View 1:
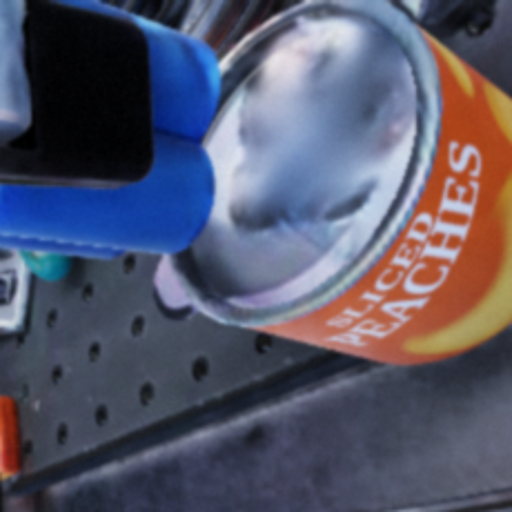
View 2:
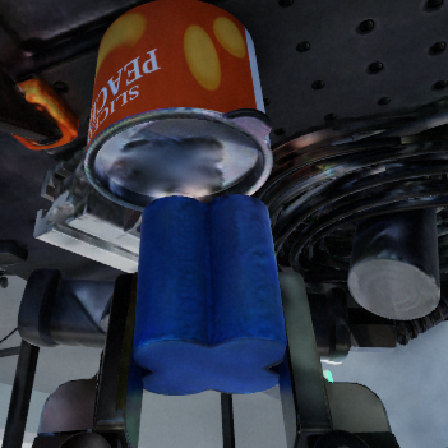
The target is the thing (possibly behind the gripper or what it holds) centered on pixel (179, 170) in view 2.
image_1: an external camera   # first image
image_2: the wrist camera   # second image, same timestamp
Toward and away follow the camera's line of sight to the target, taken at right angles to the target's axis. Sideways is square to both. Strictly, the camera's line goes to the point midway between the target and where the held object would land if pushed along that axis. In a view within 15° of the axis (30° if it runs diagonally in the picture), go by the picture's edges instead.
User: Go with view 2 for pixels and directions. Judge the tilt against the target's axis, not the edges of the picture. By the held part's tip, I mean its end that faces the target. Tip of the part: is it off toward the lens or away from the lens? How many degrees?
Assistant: Away from the lens, 8°
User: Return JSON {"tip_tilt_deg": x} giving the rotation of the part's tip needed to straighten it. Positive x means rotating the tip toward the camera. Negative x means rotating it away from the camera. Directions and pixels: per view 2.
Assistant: {"tip_tilt_deg": 8}
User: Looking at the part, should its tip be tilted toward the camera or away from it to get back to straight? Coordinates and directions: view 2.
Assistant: toward
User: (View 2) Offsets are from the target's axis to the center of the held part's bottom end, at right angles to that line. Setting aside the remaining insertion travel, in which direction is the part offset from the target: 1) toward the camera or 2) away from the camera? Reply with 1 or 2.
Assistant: 1
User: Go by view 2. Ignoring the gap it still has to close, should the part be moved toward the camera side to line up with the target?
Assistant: No
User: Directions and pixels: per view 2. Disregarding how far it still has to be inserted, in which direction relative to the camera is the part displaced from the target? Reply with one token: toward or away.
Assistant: toward
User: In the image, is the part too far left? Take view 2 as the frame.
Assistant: No
